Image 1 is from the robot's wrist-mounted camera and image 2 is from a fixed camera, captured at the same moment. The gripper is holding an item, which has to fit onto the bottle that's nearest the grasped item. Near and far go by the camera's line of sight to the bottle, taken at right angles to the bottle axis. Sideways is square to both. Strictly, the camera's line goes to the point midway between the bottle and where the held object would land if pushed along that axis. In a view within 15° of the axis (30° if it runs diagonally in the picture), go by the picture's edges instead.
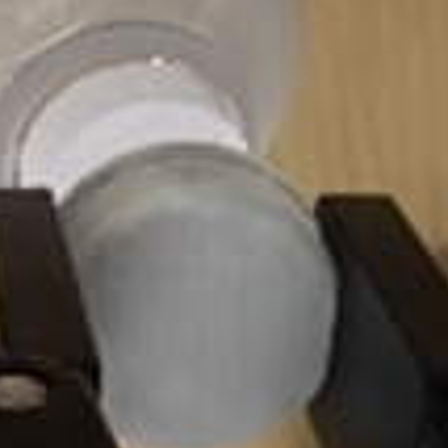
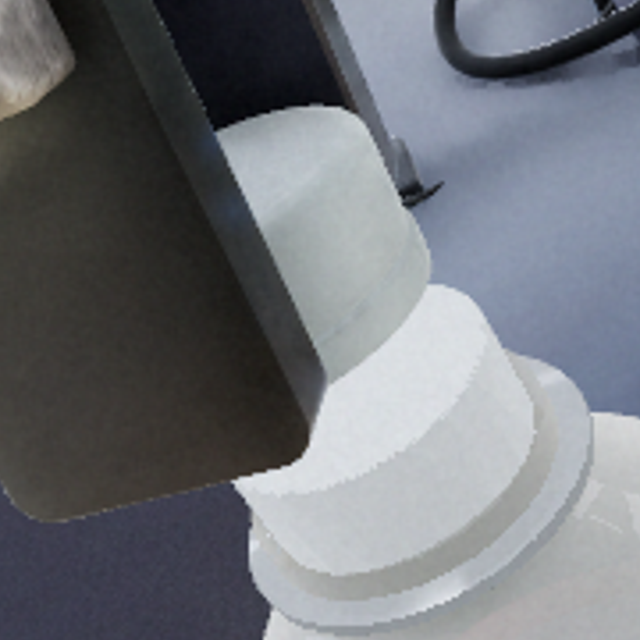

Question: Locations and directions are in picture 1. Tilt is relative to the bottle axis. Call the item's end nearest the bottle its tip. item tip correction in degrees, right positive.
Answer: -4.7
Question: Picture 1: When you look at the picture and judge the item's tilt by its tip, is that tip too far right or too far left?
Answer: The tip is too far right.
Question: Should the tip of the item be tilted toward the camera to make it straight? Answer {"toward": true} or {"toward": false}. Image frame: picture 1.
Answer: {"toward": true}
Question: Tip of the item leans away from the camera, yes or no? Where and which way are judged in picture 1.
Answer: Yes
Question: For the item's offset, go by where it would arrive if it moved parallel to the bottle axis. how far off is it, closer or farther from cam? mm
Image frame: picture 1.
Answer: farther, 4 mm
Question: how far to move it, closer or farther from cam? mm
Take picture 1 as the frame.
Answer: closer, 4 mm
